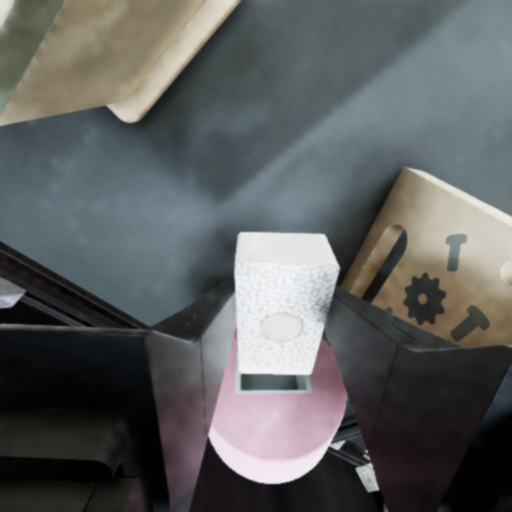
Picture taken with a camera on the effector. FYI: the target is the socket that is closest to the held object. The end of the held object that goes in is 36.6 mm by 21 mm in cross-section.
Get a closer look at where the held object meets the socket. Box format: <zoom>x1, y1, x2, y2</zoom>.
<zoom>160, 240, 380, 460</zoom>
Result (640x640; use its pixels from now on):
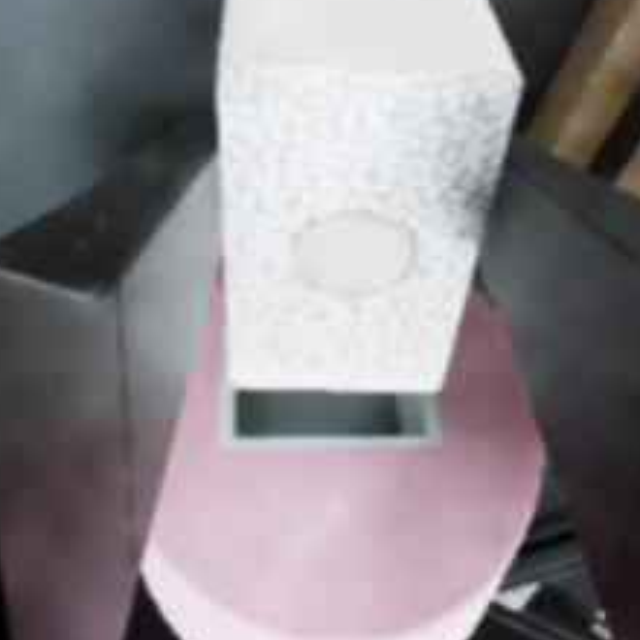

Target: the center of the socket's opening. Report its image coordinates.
[325, 382]

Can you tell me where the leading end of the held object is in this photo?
[331, 336]

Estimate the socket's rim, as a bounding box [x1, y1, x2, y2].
[231, 332, 427, 438]

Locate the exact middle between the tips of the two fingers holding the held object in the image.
[339, 154]

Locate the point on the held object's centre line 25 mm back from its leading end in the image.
[340, 248]

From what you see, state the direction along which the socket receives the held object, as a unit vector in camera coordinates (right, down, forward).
[-0.02, 0.81, 0.58]

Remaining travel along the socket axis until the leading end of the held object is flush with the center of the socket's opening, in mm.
19.6 mm

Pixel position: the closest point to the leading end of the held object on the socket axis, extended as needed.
[332, 325]

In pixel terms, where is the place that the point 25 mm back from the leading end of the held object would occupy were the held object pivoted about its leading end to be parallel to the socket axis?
[341, 248]

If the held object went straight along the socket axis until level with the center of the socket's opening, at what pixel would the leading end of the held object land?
[324, 393]

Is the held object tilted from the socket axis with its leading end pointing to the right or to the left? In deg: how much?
0 degrees

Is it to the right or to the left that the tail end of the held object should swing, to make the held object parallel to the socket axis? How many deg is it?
0 degrees

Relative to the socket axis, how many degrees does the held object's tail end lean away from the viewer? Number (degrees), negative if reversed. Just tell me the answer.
0

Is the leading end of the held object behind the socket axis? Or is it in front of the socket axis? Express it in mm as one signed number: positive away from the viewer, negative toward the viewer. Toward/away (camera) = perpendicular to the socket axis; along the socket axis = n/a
-2.3

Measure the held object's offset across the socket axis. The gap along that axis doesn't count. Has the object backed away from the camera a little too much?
No

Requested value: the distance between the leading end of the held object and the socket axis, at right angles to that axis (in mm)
2.3 mm
